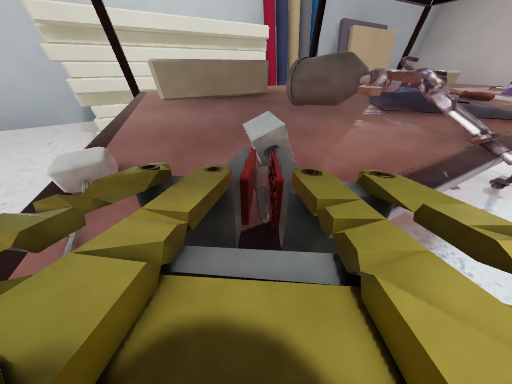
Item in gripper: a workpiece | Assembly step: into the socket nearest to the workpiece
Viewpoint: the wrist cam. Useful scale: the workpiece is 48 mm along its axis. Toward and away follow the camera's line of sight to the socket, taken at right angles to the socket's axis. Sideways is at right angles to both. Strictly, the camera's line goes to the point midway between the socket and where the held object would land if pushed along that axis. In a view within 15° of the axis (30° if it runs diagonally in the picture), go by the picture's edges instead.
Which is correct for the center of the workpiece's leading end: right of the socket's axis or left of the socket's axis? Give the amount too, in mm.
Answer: 10.9 mm left
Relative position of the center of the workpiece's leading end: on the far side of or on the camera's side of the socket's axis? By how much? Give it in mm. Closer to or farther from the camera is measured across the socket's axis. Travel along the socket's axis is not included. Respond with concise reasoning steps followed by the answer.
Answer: Leading end at [262, 164], socket at [271, 151]
Gap along the axis ≈ 2.8 mm
Pushed straight in, it lands at [261, 162]
Its miss has a component of 3.6 px away from the camera
Scale that way ≈ 1.11 px/mm
Offset = 3.6 / 1.11 = 3.2 mm
Final answer: 3.2 mm to the far side
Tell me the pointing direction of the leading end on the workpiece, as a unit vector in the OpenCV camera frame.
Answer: [0.04, -0.73, 0.68]
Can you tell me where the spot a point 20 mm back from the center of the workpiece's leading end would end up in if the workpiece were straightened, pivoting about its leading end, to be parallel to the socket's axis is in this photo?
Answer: [270, 178]
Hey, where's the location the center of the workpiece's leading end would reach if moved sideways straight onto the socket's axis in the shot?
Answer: [272, 153]
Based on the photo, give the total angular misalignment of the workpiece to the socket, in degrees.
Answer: 17
